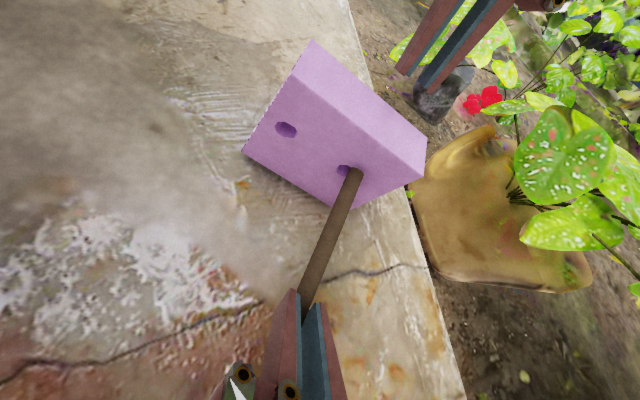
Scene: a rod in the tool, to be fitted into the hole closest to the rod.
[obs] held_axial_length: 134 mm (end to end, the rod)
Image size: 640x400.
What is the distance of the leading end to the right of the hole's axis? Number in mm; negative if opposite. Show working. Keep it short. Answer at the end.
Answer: Leading end at [356, 171], hole at [346, 171]
Gap along the axis ≈ 1.3 mm
Pushed straight in, it lands at [357, 170]
Its miss has a component of 9.8 px right
Scale that way ≈ 1.27 px/mm
Offset = 9.8 / 1.27 = 7.7 mm
=> 7.7
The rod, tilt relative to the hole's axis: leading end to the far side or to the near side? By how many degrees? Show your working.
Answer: If it were straight, the rod would be seen about 51° from end-on
It's seen about 59° from end-on
Its rear end leans 59 - 51 = 8° to the far side, so its leading end points to the near side
=> near side, 8 degrees
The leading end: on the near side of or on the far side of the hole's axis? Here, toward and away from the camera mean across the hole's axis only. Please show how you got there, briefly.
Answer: Leading end at [356, 171], hole at [346, 171]
Gap along the axis ≈ 1.3 mm
Pushed straight in, it lands at [357, 170]
Its miss has a component of 4.0 px to the near side
Scale that way ≈ 0.8 px/mm
Offset = 4.0 / 0.8 = 5.0 mm
=> near side
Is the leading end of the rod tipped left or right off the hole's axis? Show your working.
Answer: Leading end at [356, 171]
50 mm back along its center line: [332, 228]
If it were straight, that would be at [341, 227]
The difference has a component of 7.9 px left
At about 1.44 px/mm, that's 7.9 / 1.44 = 5.5 mm
Its rear end leans asin(5.5 / 50) = 6° that way, so its leading end points right
=> right
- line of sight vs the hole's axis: 52 degrees
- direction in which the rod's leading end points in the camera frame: [0.39, -0.84, 0.38]
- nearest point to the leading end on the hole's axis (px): [346, 172]
